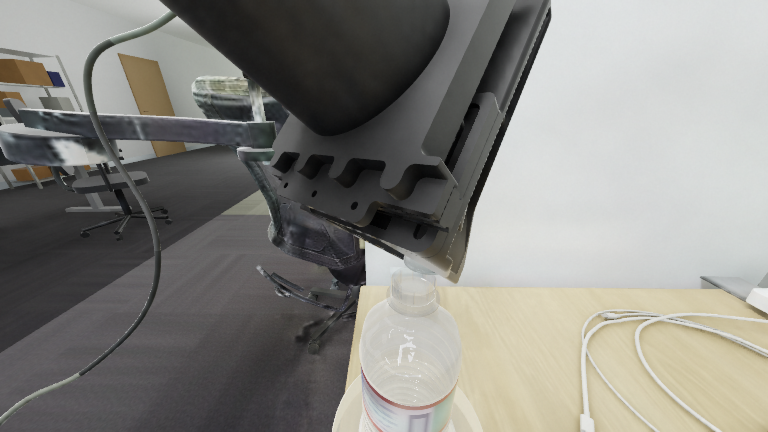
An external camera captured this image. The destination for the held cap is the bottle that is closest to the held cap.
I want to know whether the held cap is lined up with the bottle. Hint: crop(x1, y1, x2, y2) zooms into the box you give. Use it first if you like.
crop(370, 210, 480, 320)
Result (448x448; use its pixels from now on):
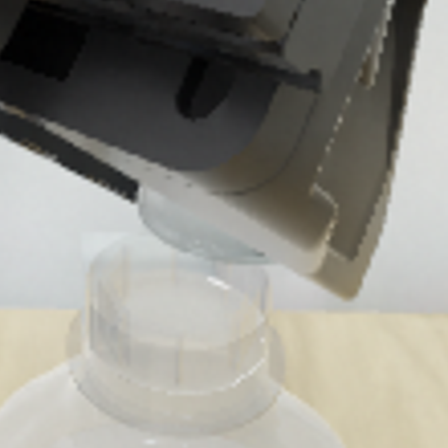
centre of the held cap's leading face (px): [239, 206]
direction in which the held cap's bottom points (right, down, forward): [0.04, 0.94, 0.35]
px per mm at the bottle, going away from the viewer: 4.7
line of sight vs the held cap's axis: 59°

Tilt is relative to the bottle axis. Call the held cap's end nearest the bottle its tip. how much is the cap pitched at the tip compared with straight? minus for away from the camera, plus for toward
+3°

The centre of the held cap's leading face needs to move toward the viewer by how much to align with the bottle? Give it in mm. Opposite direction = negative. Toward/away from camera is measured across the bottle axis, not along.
+9.7

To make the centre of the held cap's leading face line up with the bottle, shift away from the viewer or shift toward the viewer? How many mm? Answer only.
toward, 9.7 mm
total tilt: 4°
